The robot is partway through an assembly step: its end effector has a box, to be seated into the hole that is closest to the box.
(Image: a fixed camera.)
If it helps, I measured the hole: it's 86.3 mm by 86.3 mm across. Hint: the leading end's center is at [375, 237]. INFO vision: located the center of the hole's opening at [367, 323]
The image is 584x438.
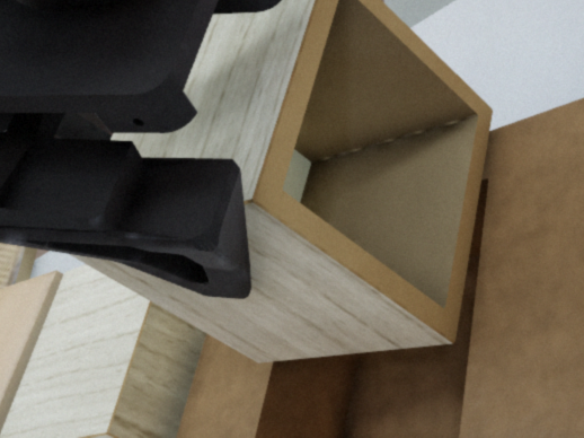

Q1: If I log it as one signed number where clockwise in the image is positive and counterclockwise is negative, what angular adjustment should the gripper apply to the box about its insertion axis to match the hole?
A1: -3°
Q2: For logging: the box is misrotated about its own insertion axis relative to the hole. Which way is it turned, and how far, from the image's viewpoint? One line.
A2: clockwise 3 degrees
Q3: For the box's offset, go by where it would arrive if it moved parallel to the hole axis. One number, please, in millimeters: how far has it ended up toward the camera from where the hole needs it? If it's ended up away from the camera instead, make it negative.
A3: -17 mm
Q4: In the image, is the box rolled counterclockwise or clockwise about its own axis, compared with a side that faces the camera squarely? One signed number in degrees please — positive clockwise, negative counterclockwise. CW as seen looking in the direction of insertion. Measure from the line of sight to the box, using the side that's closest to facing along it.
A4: -35
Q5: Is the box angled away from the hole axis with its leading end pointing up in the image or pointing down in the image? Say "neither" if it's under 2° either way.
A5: neither
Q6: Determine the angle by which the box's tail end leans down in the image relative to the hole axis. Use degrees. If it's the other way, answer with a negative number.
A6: -1
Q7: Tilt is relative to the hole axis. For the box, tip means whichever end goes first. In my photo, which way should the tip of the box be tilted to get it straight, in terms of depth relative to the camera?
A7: Toward the camera
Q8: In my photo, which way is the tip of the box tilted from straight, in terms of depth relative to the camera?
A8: Away from the camera
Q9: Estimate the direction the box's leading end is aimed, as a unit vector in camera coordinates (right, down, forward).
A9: [0.64, 0.54, 0.55]
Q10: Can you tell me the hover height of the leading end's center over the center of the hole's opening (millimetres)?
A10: 4 mm
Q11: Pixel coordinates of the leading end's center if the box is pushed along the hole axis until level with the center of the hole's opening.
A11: [382, 242]
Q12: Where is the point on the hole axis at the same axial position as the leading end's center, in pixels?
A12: [360, 318]
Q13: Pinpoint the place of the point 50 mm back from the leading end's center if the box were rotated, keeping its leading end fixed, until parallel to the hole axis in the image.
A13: [269, 163]
